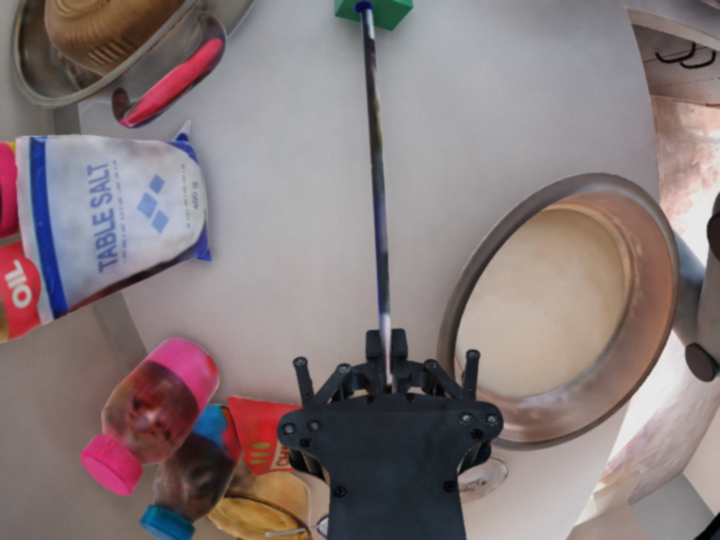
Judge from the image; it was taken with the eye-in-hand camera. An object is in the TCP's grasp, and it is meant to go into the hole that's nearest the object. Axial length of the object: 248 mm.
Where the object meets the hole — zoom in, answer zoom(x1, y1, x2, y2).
zoom(310, 0, 410, 100)
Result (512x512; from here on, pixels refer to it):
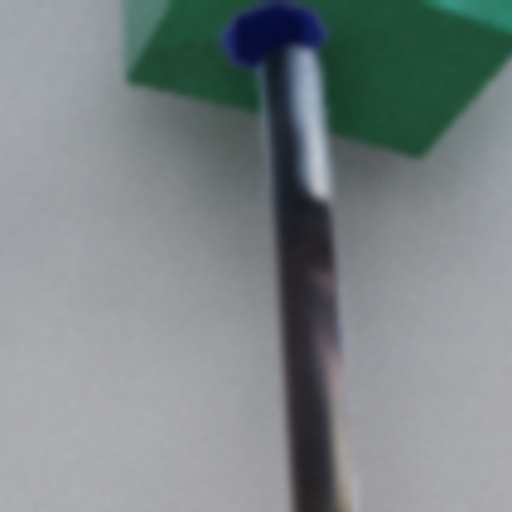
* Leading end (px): (289, 61)
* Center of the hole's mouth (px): (273, 37)
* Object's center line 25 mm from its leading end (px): (299, 188)
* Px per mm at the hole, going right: 7.7
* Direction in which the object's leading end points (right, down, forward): [-0.04, -1.00, 0.00]
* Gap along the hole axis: 1.2 mm
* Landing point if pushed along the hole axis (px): (288, 55)
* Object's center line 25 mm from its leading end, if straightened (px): (301, 186)

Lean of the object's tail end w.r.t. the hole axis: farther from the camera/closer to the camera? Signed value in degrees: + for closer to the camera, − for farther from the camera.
-1.0

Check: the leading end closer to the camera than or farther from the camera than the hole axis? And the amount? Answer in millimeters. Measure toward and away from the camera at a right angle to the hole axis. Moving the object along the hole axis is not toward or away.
3.8 mm farther

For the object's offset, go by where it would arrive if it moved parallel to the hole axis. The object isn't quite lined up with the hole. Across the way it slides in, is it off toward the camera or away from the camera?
away

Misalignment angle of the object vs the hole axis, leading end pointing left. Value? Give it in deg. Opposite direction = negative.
-0.7

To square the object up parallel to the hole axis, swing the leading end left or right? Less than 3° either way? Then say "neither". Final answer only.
neither
